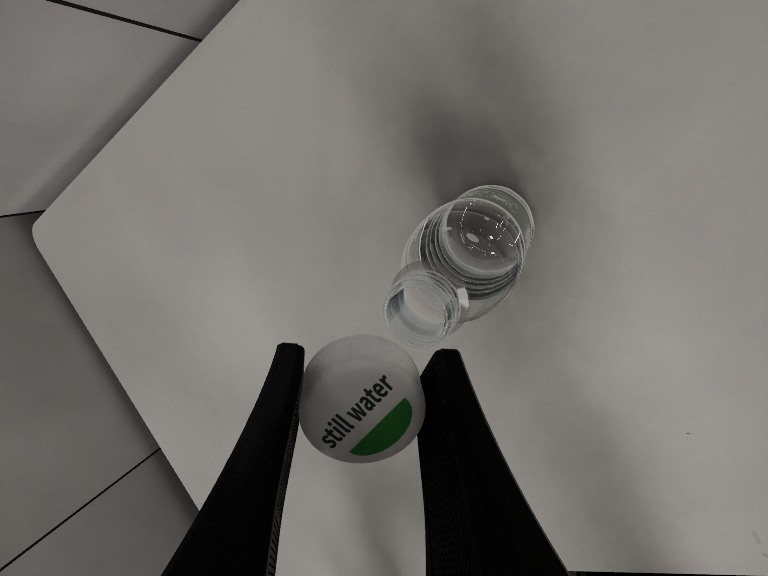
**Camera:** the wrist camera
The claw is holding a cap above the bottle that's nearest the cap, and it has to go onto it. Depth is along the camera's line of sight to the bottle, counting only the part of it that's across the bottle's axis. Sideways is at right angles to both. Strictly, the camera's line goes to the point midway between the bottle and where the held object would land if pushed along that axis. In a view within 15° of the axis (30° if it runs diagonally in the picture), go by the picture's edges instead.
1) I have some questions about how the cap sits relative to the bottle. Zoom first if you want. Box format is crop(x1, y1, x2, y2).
crop(270, 240, 540, 510)
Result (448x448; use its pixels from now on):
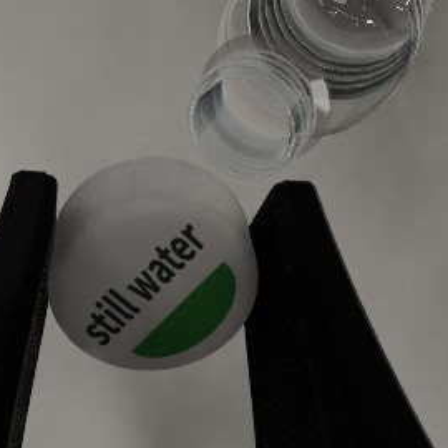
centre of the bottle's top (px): (239, 128)
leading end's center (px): (152, 242)
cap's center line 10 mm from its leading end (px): (153, 282)
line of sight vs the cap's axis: 34.7°
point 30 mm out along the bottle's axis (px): (183, 193)
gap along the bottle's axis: 42.0 mm
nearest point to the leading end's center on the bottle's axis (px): (154, 229)
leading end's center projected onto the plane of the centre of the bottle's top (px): (237, 138)
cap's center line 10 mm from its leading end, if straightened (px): (122, 278)
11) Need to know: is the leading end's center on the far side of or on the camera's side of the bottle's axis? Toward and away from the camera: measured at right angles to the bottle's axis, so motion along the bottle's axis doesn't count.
far side
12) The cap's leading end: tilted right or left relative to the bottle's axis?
left
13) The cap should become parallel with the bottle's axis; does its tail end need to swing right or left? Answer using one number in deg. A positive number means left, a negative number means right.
22.6
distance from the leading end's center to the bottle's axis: 2.6 mm
